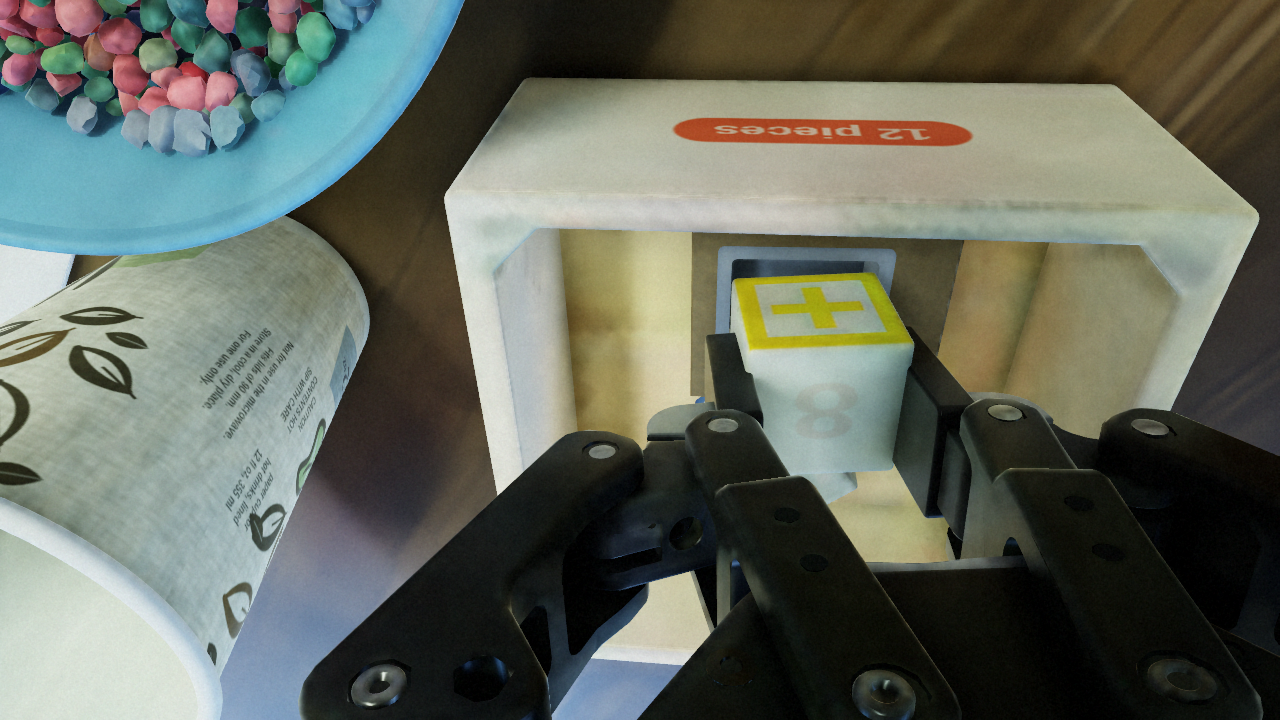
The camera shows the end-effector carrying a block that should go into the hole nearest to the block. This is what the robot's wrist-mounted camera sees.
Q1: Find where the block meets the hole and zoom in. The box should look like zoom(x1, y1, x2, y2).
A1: zoom(660, 270, 950, 560)
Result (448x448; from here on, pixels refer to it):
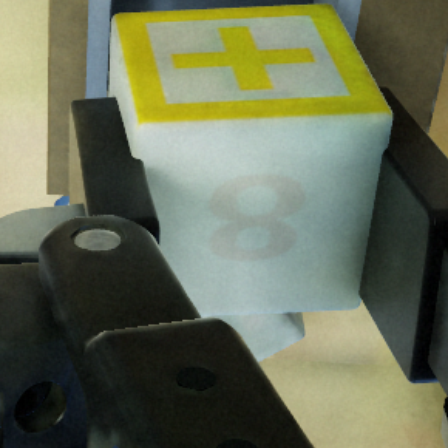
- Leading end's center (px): [214, 100]
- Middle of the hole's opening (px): [215, 79]
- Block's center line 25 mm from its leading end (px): [249, 207]
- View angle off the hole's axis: 34 degrees
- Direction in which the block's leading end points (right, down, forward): [-0.01, -0.54, 0.84]
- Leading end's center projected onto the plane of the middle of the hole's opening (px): [212, 79]
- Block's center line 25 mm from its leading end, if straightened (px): [224, 217]
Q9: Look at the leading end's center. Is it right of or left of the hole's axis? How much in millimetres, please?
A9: Left, 0.4 mm
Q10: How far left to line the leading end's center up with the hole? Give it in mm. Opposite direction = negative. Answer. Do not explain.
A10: -0.4
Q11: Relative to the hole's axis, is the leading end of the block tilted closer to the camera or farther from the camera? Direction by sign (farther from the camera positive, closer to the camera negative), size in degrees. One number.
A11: 3
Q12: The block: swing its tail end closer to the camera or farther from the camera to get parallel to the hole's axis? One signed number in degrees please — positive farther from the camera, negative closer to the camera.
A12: 3
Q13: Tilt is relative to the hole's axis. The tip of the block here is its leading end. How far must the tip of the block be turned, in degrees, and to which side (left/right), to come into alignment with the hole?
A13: 7 degrees, right
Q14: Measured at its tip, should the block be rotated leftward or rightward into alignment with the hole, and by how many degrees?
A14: Rightward, 7°
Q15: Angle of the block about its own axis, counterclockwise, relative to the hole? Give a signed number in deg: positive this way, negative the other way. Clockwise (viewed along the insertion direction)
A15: 1
